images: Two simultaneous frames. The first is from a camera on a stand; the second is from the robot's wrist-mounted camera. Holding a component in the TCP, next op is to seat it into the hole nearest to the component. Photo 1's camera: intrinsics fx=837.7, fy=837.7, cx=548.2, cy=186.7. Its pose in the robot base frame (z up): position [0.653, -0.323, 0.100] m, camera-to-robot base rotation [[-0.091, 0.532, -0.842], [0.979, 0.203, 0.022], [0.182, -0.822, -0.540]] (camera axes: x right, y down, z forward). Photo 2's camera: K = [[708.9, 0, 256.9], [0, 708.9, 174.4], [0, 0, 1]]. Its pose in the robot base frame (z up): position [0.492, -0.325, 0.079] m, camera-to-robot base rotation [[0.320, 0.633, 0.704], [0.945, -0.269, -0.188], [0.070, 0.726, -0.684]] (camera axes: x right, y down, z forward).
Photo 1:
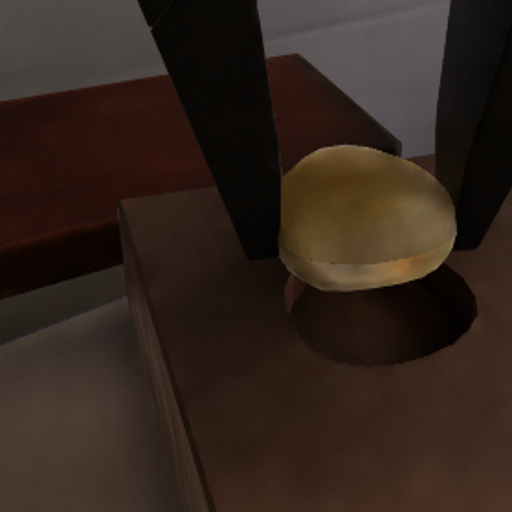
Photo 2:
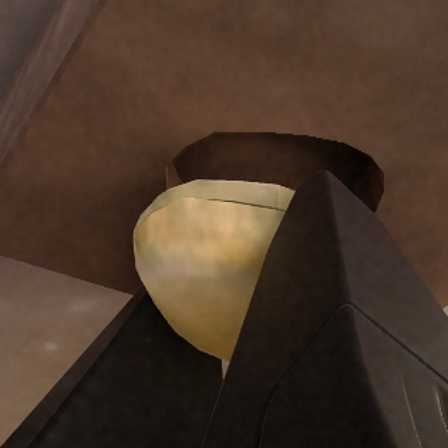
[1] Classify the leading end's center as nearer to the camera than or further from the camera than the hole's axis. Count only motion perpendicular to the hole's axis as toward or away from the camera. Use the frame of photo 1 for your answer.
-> further
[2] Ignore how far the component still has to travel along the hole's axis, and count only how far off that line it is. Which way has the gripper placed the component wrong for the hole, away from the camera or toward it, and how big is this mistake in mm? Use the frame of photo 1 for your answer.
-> Away from the camera, 1.5 mm.
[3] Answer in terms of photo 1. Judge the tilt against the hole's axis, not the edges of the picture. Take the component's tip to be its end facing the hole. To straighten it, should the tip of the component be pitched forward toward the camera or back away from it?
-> The tip should be pitched back away from the camera.
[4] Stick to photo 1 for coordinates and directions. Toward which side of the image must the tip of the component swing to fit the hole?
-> Left
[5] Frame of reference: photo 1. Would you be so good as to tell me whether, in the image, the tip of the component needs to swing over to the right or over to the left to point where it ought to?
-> It needs to swing 1.8° over to the left.
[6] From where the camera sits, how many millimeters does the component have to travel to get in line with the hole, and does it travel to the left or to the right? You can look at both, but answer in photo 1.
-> 3.5 mm, to the right
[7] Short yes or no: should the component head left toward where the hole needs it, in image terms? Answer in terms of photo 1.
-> No
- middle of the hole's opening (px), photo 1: (375,289)
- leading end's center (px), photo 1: (354,246)
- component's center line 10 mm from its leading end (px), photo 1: (356,182)
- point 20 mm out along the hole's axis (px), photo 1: (386,175)
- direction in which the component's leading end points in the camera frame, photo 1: [-0.13, 0.90, 0.42]
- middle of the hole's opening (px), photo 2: (270,200)
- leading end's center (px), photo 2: (245,243)
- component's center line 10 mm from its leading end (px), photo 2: (241,305)
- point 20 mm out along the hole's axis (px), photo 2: (285,332)
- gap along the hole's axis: 6.6 mm
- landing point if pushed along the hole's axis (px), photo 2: (242,204)
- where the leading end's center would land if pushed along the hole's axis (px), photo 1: (351,281)
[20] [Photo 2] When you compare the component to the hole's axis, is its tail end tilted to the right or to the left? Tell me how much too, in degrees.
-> 5.7 degrees left
